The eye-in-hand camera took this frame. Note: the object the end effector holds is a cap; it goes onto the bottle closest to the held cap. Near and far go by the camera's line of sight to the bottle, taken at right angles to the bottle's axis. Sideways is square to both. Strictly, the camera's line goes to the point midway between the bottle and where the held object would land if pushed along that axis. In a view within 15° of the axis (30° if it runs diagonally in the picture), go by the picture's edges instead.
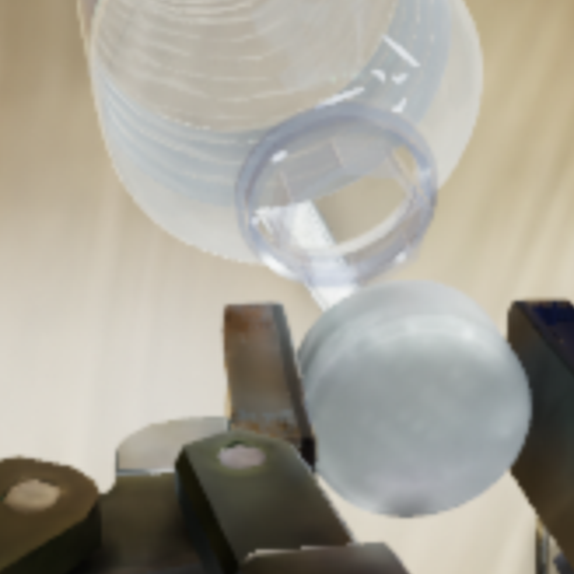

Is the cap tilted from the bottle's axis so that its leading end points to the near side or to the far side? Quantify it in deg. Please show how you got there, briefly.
Leading end at (398, 378)
10 mm back along its center line: (415, 423)
If it were straight, that would be at (420, 434)
The difference has a component of 10.6 px to the near side
At about 6.43 px/mm, that's 10.6 / 6.43 = 1.6 mm
Its rear end leans asin(1.6 / 10) = 9° that way, so its leading end points to the far side
Answer: far side, 9°

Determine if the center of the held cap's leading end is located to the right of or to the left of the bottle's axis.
left

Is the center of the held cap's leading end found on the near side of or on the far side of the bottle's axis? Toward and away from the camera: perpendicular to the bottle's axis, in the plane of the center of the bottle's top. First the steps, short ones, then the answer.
Leading end at (398, 378), bottle at (354, 231)
Gap along the axis ≈ 28.8 mm
Pushed straight on, it lands at (344, 246)
Its miss has a component of 10.1 px to the far side
Scale that way ≈ 5.87 px/mm
Offset = 10.1 / 5.87 = 1.7 mm
Answer: far side

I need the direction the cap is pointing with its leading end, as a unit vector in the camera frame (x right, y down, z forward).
[-0.03, -0.40, 0.92]

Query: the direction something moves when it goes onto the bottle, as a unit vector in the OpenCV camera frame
[-0.10, -0.53, 0.84]

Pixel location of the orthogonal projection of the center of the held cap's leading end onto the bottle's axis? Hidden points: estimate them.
(409, 362)
